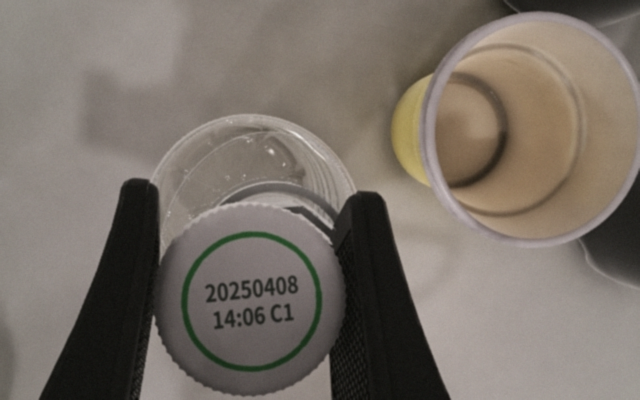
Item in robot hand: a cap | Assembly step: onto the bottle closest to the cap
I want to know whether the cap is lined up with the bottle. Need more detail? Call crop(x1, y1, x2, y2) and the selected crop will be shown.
crop(110, 80, 430, 400)
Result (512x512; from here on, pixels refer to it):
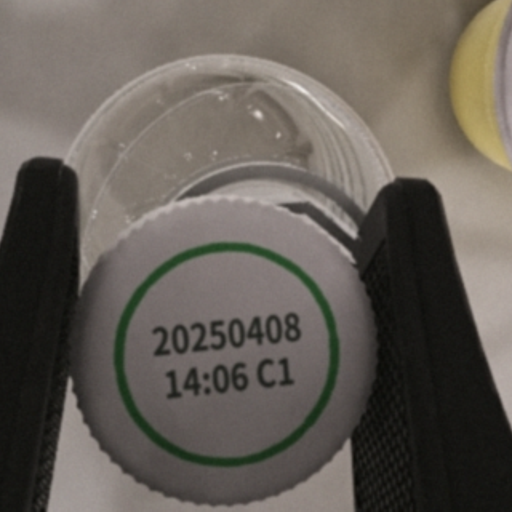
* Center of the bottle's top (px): [275, 310]
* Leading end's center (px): [217, 336]
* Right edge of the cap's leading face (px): [357, 331]
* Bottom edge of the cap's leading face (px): [220, 477]
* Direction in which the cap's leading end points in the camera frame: [-0.17, -0.01, 0.99]
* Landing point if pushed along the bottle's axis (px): [216, 330]
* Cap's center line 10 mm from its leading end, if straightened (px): [224, 357]
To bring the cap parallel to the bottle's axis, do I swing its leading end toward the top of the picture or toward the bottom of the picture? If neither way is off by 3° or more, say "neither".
Up
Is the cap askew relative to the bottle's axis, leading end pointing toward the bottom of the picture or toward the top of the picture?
Down
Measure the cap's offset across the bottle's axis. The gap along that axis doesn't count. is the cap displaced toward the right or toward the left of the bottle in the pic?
toward the left
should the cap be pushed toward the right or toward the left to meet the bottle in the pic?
toward the right
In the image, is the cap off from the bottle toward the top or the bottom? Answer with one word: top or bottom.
bottom
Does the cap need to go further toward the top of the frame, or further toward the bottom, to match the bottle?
Further toward the top
